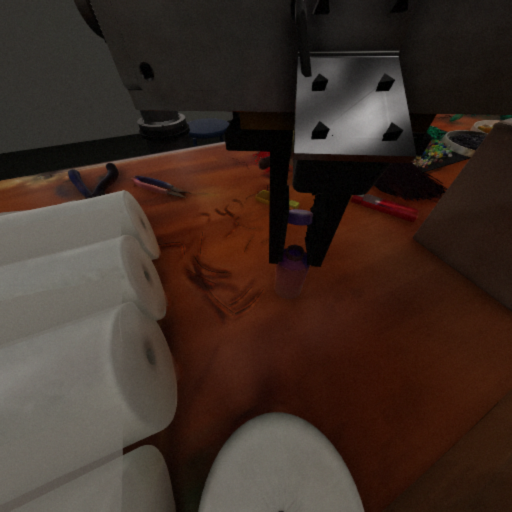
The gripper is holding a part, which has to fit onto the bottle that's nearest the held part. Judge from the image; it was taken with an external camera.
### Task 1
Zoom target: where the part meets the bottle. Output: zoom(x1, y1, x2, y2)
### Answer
zoom(250, 190, 350, 290)
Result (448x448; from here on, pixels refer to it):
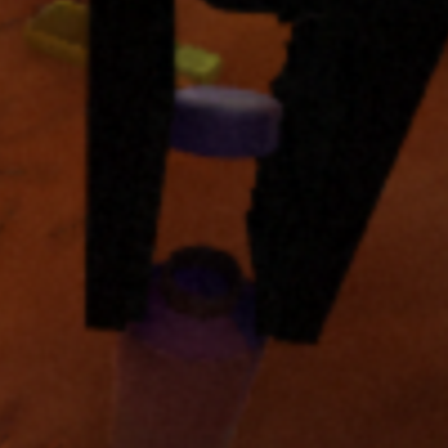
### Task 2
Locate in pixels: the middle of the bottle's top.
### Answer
(203, 273)
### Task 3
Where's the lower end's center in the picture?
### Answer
(217, 144)
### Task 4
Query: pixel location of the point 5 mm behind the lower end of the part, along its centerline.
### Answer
(221, 112)
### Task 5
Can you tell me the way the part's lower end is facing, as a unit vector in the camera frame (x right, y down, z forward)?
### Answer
[-0.03, 0.89, 0.46]
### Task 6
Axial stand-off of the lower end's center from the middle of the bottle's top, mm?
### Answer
17.9 mm
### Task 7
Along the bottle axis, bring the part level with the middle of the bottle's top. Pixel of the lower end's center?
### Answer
(200, 226)
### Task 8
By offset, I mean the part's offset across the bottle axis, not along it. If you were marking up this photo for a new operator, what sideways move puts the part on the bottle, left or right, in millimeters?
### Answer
Right, 2.0 mm
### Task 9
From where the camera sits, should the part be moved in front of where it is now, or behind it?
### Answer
in front
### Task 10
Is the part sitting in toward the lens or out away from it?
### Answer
out
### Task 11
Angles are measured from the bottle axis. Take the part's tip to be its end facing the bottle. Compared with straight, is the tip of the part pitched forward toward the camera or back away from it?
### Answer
The tip is pitched forward toward the camera.
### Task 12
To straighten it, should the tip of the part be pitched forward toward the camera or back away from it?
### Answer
The tip should be pitched back away from the camera.
